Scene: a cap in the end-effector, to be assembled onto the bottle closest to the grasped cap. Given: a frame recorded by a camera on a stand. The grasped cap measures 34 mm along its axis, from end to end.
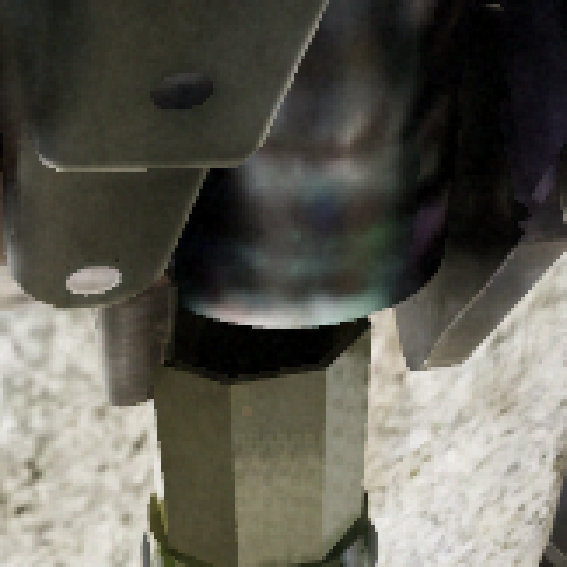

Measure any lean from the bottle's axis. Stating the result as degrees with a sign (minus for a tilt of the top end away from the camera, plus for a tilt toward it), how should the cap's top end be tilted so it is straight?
-2.9°

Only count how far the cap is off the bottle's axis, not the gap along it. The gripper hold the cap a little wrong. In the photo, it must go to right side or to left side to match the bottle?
Left side

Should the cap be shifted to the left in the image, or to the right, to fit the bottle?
It should be shifted to the left.

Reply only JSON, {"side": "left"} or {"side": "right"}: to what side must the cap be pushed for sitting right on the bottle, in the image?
{"side": "left"}

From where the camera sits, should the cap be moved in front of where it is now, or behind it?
in front
